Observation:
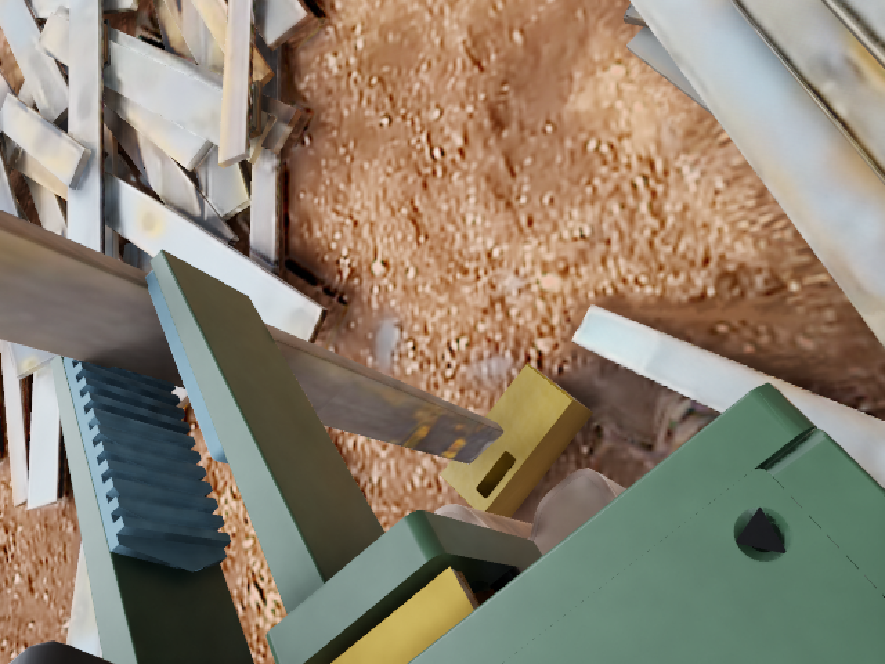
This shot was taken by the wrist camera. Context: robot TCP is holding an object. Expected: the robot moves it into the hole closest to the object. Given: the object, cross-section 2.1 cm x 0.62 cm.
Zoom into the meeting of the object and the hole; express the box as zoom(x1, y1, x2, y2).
zoom(340, 340, 530, 530)
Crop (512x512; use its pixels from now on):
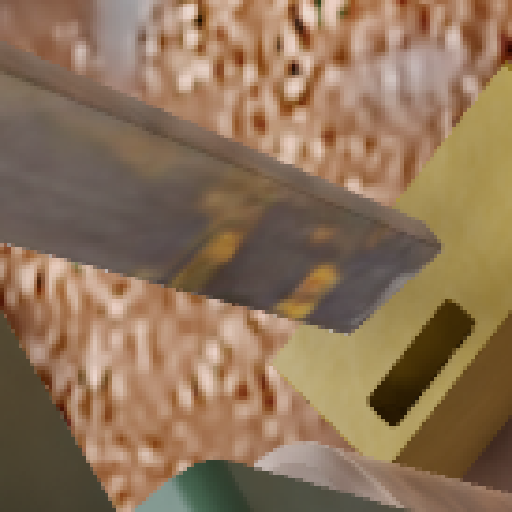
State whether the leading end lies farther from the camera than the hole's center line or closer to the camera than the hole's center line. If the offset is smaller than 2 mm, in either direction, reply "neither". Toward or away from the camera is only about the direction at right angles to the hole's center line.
farther
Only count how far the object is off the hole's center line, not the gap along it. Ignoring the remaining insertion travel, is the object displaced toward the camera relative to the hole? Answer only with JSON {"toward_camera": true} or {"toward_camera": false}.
{"toward_camera": false}
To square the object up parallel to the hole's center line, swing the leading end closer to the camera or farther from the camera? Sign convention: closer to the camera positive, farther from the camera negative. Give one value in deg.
1.7
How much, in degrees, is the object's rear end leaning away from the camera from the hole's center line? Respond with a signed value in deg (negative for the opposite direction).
-1.7
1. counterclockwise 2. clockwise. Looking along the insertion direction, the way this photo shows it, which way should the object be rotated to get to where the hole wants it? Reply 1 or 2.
1
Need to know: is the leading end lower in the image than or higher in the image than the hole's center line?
higher
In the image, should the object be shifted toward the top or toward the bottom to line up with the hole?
Toward the bottom
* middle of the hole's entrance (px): (421, 362)
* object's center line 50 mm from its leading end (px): (240, 228)
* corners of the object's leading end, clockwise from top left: (324, 307), (421, 218), (445, 248), (347, 337)
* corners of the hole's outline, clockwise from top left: (448, 295), (478, 323), (394, 430), (364, 401)
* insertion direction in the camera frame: [0.45, 0.29, 0.84]
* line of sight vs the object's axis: 23.8°
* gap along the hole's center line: 11 mm
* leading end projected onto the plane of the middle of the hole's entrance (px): (412, 289)
